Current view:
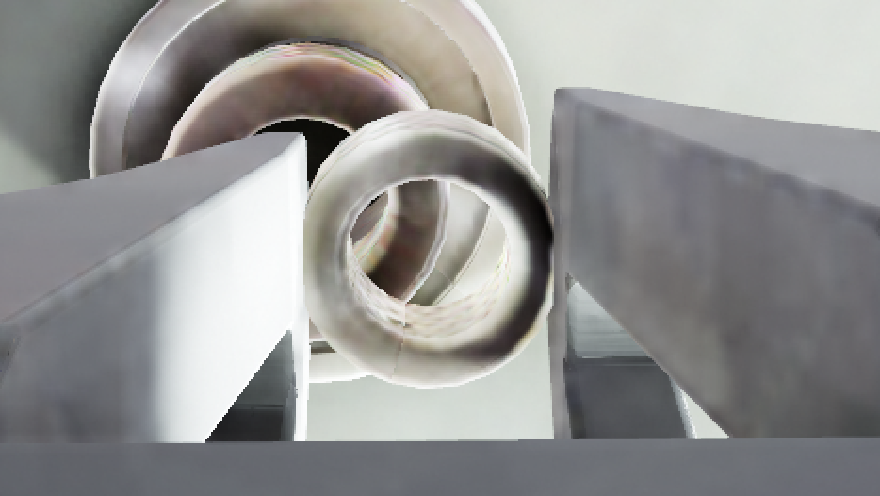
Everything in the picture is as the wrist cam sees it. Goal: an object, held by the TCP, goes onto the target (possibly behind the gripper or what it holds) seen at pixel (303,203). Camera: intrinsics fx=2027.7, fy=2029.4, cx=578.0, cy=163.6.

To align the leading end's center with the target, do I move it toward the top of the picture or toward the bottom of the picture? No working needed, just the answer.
Up

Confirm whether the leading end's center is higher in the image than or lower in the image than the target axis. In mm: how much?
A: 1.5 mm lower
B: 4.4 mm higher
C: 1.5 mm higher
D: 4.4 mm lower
A

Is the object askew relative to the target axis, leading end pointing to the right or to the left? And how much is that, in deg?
0.6° left
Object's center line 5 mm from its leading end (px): (428, 248)
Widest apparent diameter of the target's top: 297 px
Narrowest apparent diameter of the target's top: 283 px
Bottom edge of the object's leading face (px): (429, 352)
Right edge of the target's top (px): (451, 201)
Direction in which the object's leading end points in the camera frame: [-0.08, -0.19, 0.98]
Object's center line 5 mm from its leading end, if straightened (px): (427, 248)
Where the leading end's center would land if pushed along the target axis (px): (428, 223)
